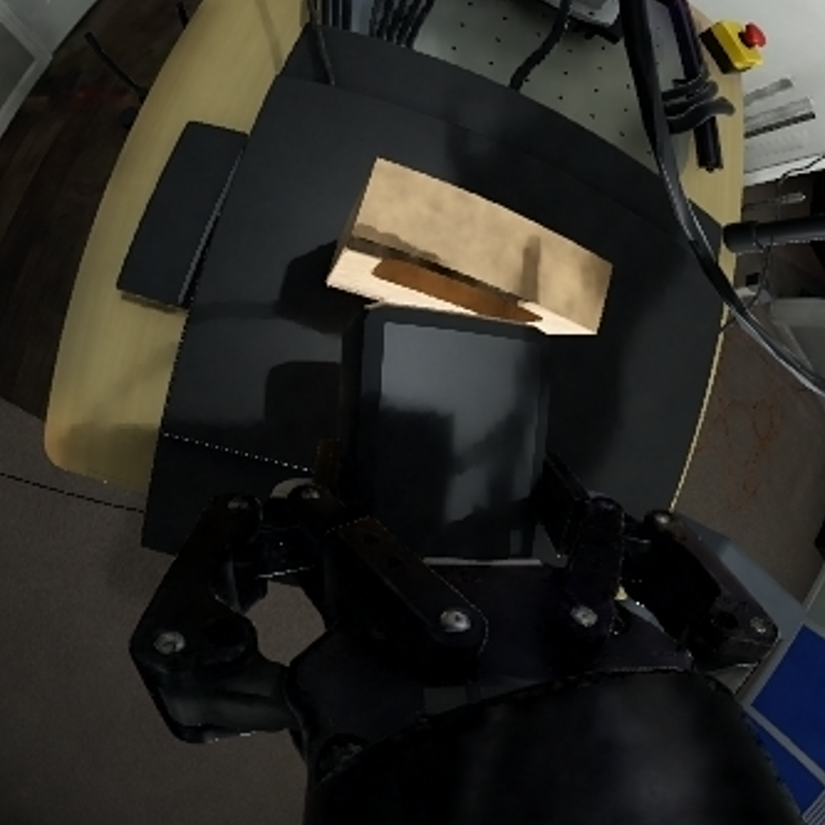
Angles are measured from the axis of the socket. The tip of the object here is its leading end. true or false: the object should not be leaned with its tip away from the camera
true
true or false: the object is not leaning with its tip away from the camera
false
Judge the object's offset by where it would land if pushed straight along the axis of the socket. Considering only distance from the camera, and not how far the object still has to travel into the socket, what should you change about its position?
Move it farther from the camera
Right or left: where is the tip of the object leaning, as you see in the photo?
left
